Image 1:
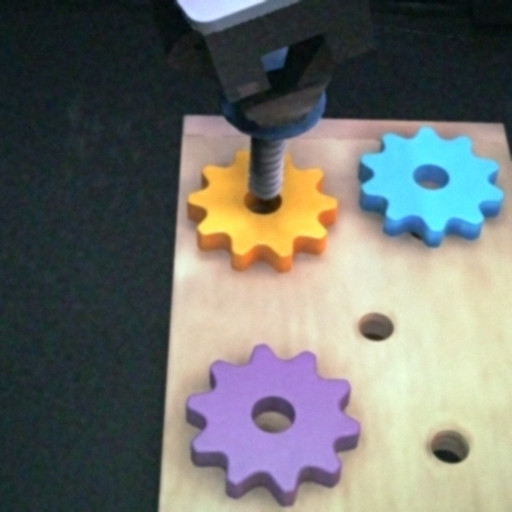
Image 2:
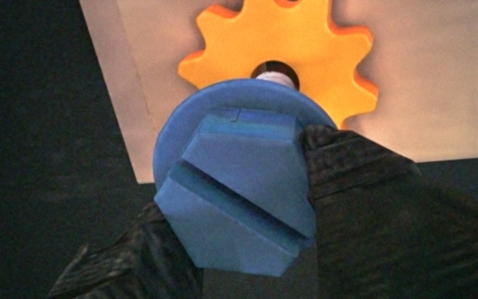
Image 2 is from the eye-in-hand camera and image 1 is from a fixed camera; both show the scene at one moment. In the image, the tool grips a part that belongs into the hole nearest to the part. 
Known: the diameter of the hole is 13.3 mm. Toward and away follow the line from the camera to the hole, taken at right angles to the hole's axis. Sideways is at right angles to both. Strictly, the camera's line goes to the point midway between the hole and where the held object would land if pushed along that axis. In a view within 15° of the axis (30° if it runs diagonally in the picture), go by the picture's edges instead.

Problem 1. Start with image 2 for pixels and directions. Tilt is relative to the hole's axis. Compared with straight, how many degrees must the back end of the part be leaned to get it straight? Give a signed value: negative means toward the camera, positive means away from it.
+5°
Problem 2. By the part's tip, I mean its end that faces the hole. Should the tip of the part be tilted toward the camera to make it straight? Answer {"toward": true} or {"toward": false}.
{"toward": true}
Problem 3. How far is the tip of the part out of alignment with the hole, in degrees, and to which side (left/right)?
5 degrees, left
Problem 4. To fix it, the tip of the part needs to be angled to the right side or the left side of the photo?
It needs to be angled to the right side.
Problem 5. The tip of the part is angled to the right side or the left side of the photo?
It is angled to the left side.
